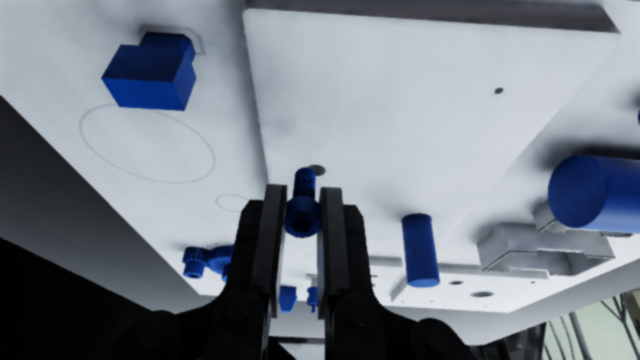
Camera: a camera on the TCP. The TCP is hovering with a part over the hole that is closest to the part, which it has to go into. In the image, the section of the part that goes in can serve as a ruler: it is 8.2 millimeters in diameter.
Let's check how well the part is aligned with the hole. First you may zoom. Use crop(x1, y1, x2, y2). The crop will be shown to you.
crop(200, 70, 380, 250)
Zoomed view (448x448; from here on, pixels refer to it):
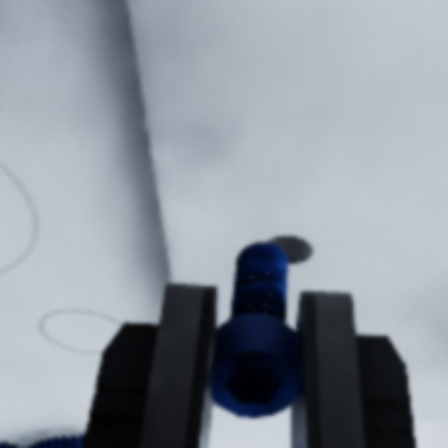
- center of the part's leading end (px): (262, 261)
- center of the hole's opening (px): (287, 250)
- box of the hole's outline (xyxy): [263, 236, 311, 264]
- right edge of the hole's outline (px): (312, 252)
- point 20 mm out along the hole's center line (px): (281, 347)
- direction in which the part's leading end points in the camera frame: [0.01, -0.61, 0.79]
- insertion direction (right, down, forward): [0.05, -0.84, 0.54]
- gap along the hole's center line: 12.8 mm
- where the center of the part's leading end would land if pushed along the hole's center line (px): (267, 198)

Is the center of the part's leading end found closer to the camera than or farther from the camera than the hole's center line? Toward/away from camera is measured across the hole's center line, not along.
closer

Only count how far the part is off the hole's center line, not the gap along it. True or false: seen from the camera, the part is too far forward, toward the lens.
True

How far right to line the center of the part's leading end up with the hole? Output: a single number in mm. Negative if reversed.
+4.2

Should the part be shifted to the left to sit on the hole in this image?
No

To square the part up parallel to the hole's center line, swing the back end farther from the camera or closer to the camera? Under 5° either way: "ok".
farther

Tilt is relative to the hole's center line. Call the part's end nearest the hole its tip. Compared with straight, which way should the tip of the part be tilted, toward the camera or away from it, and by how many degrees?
Toward the camera, 19.7°
